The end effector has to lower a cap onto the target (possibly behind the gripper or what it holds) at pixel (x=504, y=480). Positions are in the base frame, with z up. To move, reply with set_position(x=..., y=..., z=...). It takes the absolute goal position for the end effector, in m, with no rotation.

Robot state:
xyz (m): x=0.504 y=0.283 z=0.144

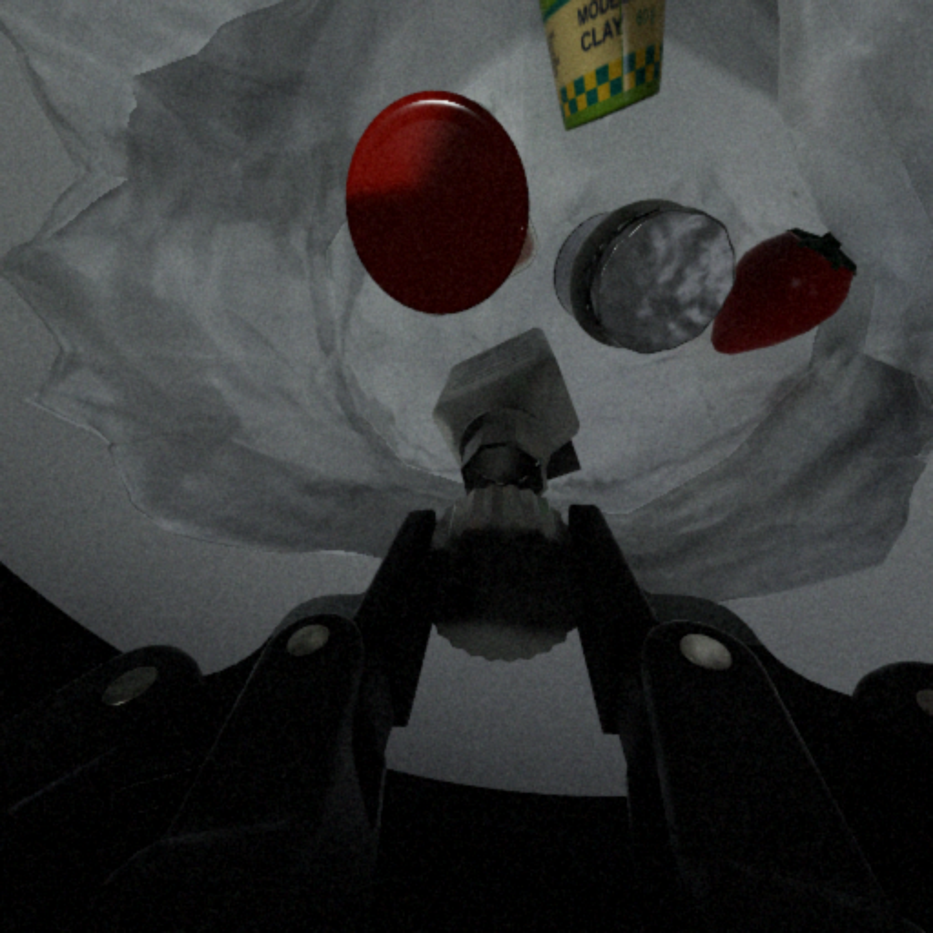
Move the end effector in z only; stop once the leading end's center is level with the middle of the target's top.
set_position(x=0.504, y=0.283, z=0.113)

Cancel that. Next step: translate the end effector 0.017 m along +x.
set_position(x=0.521, y=0.283, z=0.144)
